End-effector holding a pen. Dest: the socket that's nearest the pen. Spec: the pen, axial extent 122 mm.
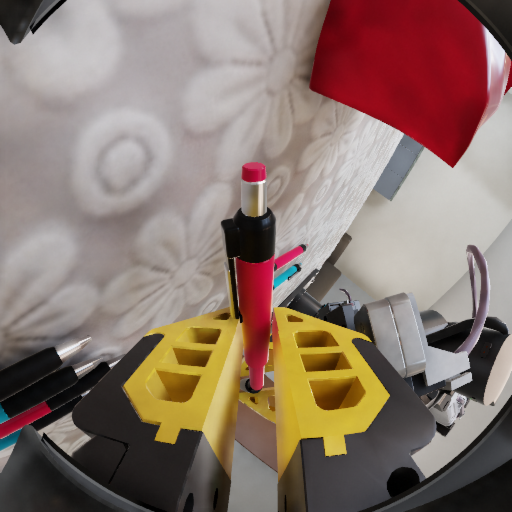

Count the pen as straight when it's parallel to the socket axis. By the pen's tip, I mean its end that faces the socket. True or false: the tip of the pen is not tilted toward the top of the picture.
True
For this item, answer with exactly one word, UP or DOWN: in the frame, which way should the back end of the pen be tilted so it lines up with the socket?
DOWN
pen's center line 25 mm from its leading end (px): (256, 366)
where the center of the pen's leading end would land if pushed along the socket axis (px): (254, 384)
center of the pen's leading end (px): (256, 384)
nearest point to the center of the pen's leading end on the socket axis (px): (256, 385)
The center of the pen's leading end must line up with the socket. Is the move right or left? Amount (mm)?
0.3 mm left
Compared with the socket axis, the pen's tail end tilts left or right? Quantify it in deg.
11° left
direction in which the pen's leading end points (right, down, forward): [0.01, 0.75, 0.66]
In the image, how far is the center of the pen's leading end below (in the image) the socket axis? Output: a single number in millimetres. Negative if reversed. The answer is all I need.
-0.7
